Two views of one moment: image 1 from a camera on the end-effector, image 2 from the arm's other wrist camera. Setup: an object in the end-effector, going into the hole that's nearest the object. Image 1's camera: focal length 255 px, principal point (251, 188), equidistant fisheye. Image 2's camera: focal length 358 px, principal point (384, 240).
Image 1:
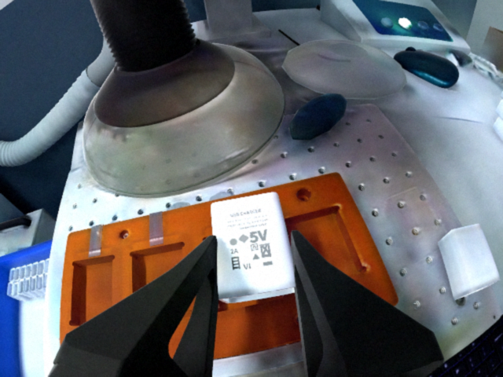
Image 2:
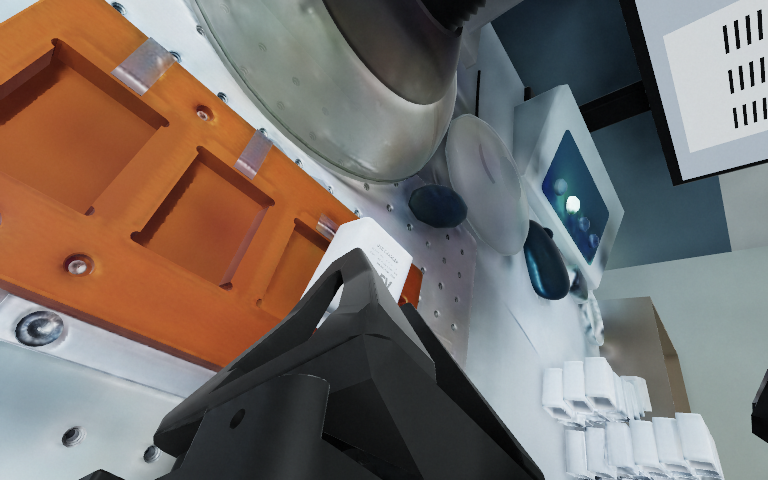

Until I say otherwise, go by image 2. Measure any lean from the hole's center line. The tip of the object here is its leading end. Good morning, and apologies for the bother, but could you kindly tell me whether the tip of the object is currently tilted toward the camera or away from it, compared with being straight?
Away
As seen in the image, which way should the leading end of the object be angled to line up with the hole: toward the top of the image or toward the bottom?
bottom
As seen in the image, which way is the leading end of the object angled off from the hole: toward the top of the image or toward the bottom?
top
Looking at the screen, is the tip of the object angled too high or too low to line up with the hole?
Too high
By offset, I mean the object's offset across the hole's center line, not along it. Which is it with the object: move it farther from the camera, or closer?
Move it closer to the camera, 6.6 mm.
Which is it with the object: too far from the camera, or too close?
Too far from the camera, 6.6 mm.
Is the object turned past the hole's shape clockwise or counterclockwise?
clockwise
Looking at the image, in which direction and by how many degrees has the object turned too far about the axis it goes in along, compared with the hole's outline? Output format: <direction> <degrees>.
clockwise 4.3
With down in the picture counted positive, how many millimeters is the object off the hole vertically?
6.6 mm
